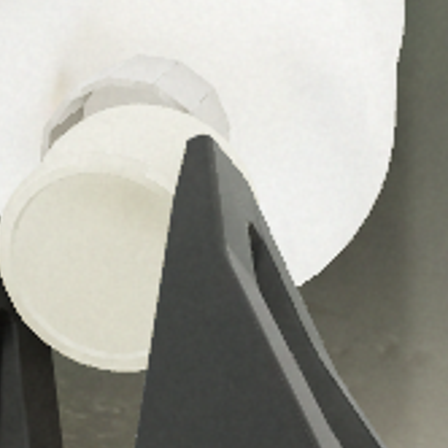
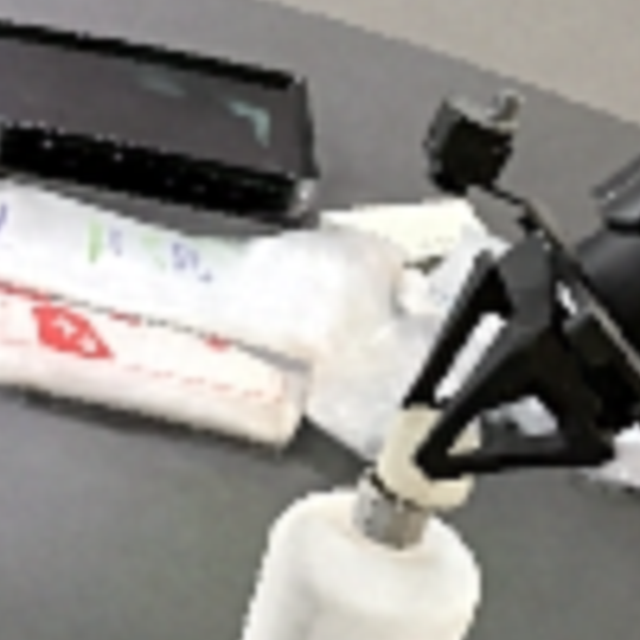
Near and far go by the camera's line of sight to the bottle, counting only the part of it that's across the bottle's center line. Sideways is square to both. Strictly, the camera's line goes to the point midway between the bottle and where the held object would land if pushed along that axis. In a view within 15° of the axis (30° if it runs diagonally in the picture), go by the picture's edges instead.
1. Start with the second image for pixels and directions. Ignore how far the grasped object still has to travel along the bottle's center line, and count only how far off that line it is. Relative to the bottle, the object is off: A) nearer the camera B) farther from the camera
B
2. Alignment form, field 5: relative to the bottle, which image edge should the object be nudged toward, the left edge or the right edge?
Left edge
